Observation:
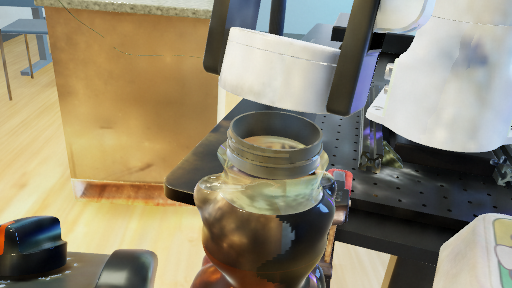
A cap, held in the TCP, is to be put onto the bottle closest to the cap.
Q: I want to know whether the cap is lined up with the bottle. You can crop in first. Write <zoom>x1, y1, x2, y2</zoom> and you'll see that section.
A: <zoom>190, 50, 370, 230</zoom>
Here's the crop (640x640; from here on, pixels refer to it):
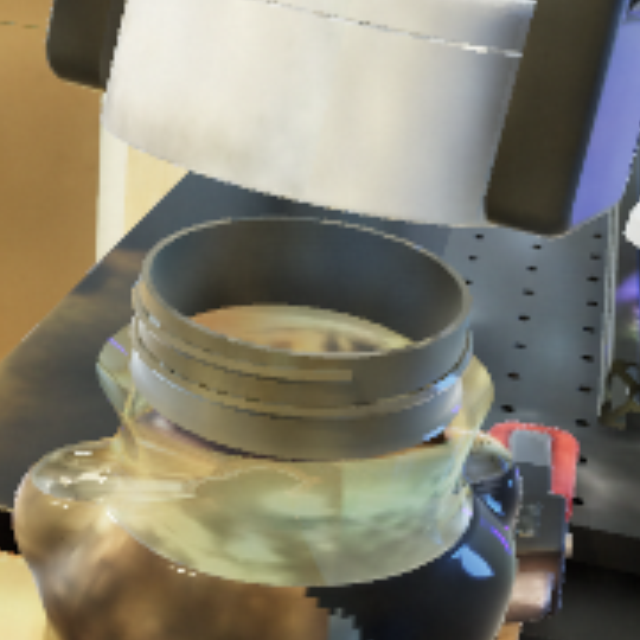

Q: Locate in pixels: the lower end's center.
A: (312, 164)

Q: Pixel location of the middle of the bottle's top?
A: (306, 279)

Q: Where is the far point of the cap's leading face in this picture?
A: (311, 133)

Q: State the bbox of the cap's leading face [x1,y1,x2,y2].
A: [101, 110, 523, 228]

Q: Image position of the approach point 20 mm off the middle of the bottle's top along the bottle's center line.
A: (327, 85)

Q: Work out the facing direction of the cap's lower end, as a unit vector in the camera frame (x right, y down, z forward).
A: [-0.21, 0.94, 0.28]

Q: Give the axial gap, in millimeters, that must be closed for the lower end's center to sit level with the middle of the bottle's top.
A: 12.7 mm

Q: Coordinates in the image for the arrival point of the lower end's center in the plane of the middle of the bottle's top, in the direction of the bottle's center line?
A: (299, 284)

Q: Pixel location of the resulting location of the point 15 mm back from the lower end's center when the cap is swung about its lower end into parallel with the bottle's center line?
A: (329, 7)

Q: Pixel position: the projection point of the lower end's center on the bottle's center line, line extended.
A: (319, 159)

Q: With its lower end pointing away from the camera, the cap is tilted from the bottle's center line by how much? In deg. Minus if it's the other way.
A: -10.7

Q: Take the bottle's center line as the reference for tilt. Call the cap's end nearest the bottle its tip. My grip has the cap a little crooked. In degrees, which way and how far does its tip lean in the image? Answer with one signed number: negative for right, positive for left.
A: 6.7°

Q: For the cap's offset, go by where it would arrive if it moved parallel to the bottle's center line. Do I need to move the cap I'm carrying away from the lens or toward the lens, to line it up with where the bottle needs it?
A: I need to move it away from the lens.

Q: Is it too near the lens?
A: Yes
